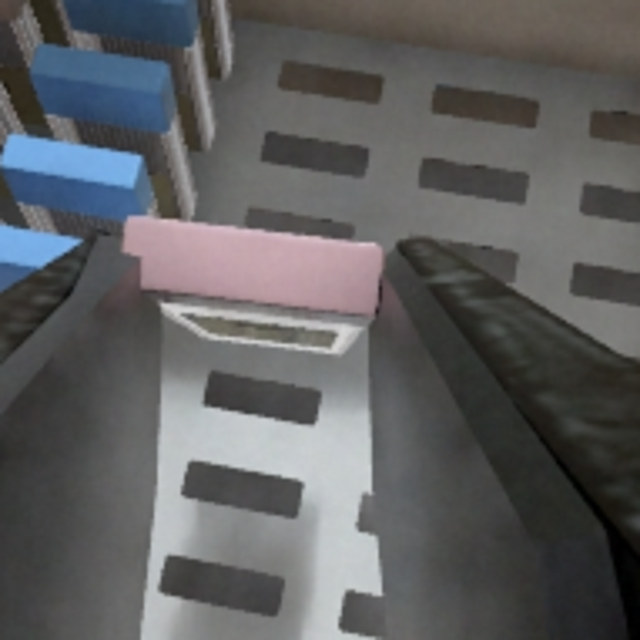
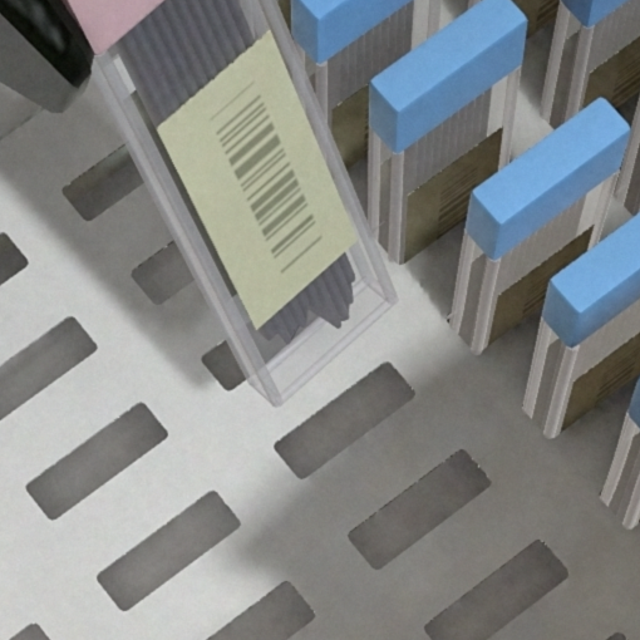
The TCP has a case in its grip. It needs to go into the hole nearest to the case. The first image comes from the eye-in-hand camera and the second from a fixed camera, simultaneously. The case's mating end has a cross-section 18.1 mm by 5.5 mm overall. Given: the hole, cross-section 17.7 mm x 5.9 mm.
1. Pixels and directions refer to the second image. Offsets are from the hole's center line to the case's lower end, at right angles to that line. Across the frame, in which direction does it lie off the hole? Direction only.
left

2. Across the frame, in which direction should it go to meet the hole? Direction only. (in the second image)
right

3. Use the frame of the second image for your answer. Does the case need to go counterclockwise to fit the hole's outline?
No

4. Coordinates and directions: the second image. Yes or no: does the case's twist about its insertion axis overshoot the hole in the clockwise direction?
No

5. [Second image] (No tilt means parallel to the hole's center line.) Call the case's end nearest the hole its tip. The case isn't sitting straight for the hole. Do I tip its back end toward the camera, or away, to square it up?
Toward

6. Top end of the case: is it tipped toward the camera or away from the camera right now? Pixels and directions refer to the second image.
away

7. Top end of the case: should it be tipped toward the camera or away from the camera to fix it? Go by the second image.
toward

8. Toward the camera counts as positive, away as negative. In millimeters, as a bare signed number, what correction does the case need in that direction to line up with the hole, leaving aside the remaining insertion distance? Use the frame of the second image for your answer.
-2

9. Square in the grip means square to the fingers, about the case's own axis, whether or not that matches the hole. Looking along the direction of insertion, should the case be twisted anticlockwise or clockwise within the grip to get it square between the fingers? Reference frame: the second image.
anticlockwise

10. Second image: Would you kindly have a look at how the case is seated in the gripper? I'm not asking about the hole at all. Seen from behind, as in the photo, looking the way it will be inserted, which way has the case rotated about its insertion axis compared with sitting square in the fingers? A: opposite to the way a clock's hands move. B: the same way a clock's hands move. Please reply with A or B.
B

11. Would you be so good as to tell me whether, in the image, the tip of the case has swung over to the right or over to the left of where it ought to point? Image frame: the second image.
It has swung 14° over to the right.

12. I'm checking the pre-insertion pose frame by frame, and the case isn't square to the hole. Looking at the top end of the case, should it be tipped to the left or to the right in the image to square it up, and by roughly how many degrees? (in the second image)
To the right, about 14°
